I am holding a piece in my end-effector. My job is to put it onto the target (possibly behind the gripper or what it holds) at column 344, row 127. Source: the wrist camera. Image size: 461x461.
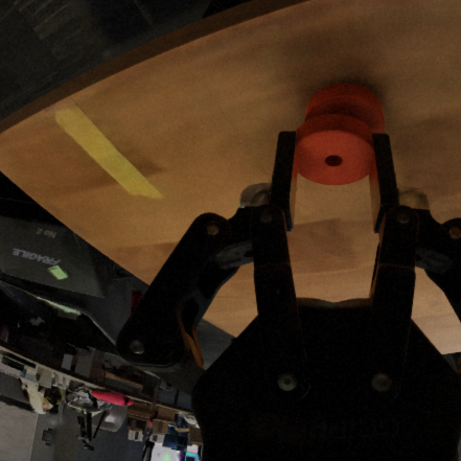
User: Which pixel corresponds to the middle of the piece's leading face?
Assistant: [334, 142]
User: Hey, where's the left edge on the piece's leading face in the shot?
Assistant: [292, 143]
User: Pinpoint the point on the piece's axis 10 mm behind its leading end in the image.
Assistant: [333, 160]
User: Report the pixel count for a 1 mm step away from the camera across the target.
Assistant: 1.6
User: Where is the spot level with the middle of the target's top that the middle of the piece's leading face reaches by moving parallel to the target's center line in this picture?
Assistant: [334, 127]
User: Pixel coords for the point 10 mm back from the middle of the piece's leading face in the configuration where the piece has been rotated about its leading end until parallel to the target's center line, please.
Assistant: [333, 160]
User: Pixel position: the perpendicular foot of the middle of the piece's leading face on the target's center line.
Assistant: [344, 142]
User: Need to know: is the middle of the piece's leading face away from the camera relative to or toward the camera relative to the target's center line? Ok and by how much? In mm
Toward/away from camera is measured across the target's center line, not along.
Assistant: Away, 0.2 mm
